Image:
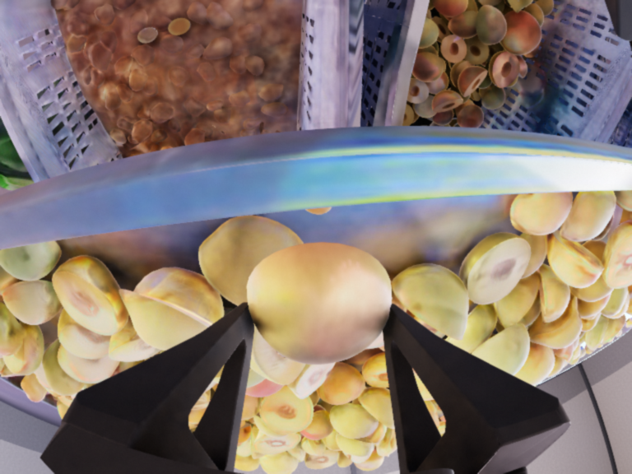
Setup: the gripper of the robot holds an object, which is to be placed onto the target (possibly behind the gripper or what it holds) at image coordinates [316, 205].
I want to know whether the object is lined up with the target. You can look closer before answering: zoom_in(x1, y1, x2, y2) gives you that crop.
zoom_in(200, 190, 420, 410)
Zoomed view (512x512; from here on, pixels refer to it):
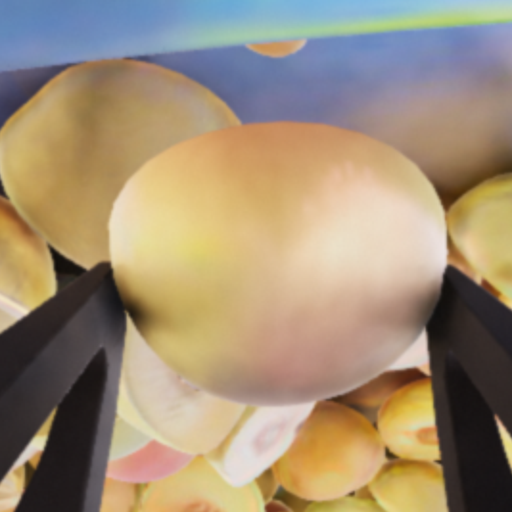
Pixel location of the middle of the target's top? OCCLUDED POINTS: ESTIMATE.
x=272, y=36
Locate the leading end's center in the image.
x=279, y=247
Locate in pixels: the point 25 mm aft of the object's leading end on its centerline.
x=280, y=381
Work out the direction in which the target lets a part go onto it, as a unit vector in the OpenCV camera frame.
[-0.12, -0.72, 0.69]
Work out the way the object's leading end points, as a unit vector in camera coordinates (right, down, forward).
[0.01, -0.64, 0.77]
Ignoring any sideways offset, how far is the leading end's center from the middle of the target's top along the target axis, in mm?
53.3 mm
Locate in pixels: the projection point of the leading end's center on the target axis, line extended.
x=311, y=244
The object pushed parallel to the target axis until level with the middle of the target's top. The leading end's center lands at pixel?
x=247, y=38
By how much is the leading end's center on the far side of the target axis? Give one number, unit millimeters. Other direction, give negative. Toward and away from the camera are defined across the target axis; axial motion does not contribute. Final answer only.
-0.8
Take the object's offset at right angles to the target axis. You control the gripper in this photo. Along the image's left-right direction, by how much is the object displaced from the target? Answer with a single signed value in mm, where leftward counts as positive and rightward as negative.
+5.3 mm
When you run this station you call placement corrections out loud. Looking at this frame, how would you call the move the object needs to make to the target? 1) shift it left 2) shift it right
2
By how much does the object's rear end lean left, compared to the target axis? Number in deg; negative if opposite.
+6
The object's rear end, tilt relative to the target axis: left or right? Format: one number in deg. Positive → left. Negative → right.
+6
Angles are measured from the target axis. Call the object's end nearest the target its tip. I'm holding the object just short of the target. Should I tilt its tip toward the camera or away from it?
Toward the camera.
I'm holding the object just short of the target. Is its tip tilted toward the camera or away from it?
Away from the camera.
